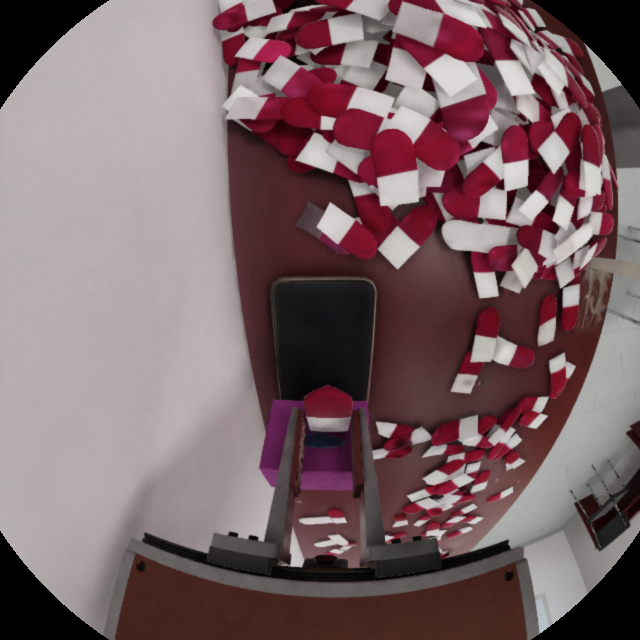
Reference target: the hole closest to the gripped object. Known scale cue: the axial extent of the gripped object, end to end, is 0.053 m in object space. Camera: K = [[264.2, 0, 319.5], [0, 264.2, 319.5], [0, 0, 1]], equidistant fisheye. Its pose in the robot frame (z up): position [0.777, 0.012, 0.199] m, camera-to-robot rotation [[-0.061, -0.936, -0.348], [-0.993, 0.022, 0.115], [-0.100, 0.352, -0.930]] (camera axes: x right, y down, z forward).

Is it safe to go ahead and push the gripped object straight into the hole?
No. Swing the gripped object's rear end 11 degrees away from the camera, pivoting on its leading end. Shift the gripped object 7.6 mm left and 5.9 mm toward the camera. Then push it straight in.
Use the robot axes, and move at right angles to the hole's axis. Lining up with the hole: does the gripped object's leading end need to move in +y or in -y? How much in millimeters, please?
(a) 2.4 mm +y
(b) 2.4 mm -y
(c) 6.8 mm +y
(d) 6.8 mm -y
c
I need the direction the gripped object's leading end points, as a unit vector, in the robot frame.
[-0.90, 0.06, -0.44]
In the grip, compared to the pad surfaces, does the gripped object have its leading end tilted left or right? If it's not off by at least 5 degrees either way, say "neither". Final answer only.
neither
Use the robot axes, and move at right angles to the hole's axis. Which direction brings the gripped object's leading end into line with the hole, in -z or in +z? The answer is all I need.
+z
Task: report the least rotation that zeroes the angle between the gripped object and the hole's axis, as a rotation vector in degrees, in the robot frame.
[0, 11, 1]
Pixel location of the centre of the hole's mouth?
(317, 439)
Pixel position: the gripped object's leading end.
(329, 428)
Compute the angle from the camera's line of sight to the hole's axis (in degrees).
28 degrees
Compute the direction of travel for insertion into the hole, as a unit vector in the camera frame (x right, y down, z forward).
[0.05, 0.81, 0.59]
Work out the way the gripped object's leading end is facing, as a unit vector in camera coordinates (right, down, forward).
[0.04, 0.68, 0.73]
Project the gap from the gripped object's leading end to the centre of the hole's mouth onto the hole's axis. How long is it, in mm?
3.0 mm
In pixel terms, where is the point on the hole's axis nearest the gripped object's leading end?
(317, 437)
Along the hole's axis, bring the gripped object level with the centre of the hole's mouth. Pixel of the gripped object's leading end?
(329, 430)
